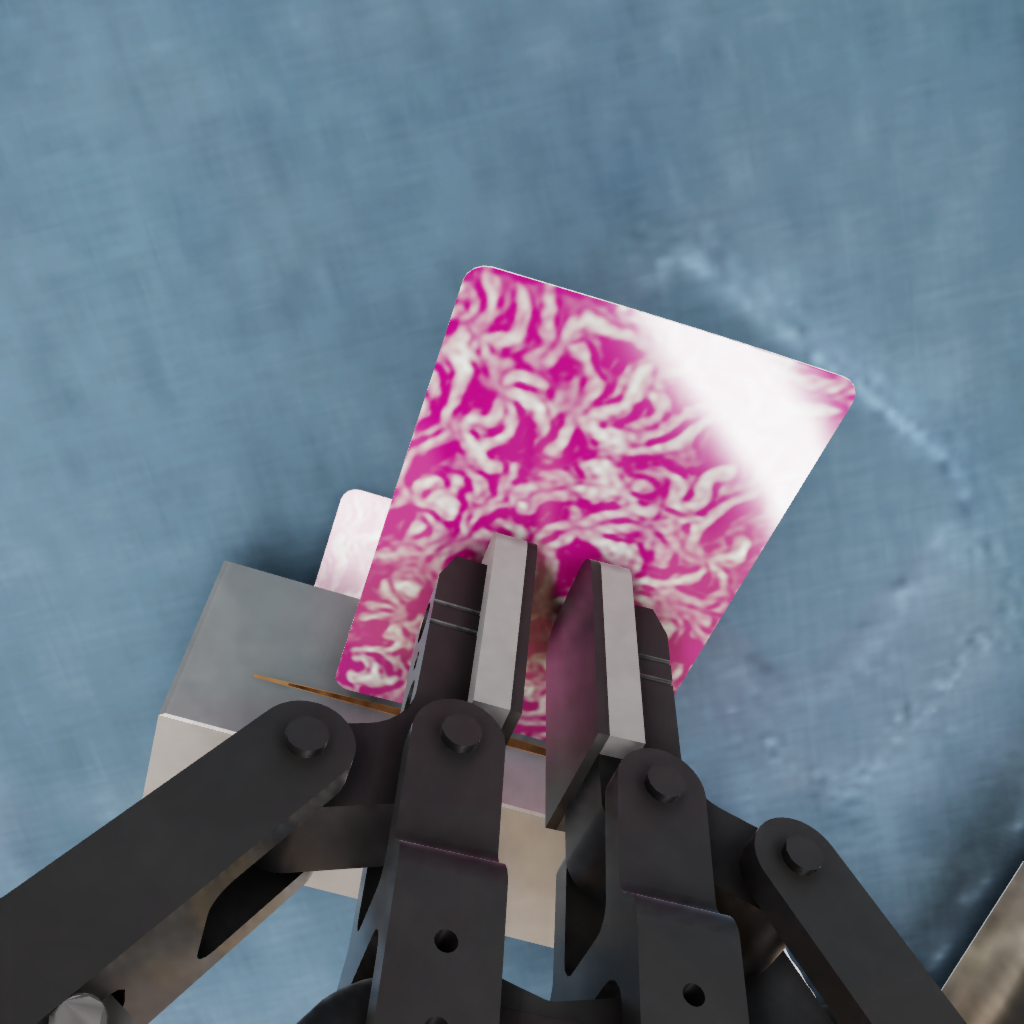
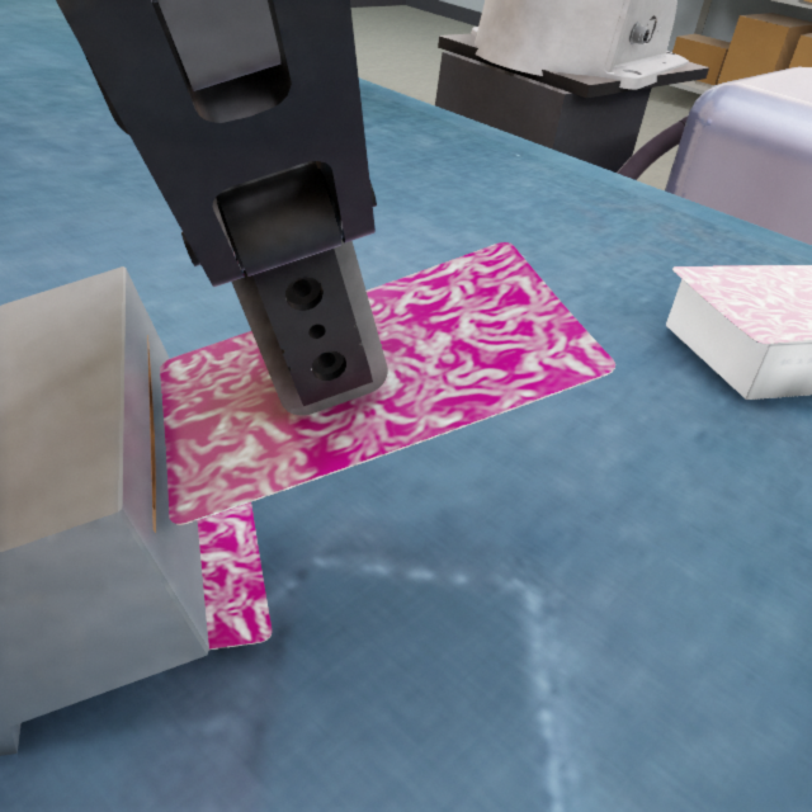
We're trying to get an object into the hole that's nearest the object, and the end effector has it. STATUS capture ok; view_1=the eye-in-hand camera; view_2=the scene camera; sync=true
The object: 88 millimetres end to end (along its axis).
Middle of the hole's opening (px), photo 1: [443, 723]
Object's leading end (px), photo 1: [484, 725]
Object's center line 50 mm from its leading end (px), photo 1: [577, 525]
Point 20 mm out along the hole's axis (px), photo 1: [475, 651]
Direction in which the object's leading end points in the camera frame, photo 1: [-0.30, 0.73, 0.61]
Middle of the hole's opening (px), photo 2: [151, 420]
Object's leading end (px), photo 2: [164, 436]
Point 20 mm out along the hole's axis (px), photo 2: [242, 389]
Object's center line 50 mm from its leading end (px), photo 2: [392, 355]
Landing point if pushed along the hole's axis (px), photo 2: [152, 440]
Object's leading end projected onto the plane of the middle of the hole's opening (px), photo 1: [480, 733]
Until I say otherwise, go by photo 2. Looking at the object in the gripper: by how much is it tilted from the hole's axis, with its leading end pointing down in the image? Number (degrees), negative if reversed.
1
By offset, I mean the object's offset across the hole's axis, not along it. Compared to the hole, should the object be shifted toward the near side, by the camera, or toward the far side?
Toward the far side, 6 mm.
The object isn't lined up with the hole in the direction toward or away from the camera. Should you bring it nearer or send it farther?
Farther
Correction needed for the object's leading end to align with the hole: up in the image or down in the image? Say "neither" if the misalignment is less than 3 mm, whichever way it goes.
Up
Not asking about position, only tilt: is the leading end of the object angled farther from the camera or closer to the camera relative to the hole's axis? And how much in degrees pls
0°
